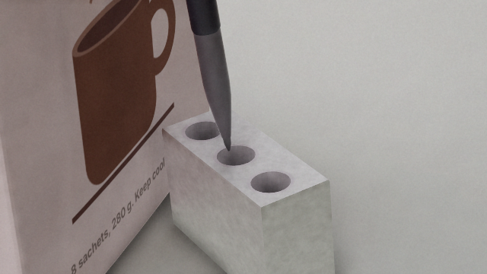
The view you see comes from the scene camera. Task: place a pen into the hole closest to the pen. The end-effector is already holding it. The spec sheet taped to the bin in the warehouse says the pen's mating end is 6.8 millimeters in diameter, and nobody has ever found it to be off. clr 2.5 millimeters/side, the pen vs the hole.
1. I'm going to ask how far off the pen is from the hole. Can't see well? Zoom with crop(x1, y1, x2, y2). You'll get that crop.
crop(170, 80, 310, 220)
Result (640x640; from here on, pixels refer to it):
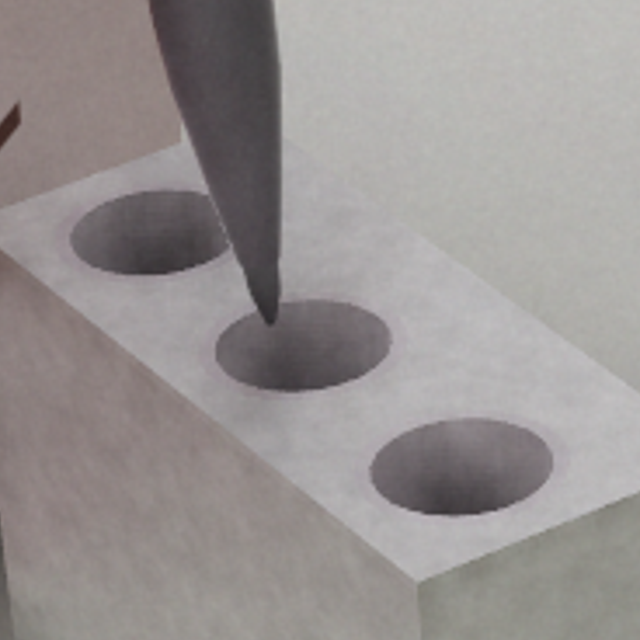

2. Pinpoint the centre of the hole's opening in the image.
(303, 345)

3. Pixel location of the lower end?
(271, 323)

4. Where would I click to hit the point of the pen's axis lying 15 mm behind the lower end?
(235, 126)

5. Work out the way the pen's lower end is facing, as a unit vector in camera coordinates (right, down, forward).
[0.15, 0.87, 0.47]

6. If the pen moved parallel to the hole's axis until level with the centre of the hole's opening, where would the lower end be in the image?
(271, 323)

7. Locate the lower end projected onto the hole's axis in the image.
(303, 345)

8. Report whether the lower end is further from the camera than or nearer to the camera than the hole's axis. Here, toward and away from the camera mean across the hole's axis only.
further

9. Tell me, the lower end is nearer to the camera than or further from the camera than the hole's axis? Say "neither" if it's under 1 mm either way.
further

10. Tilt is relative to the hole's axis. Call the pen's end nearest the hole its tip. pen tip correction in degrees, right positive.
-4

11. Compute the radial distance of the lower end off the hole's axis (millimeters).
3.8 mm
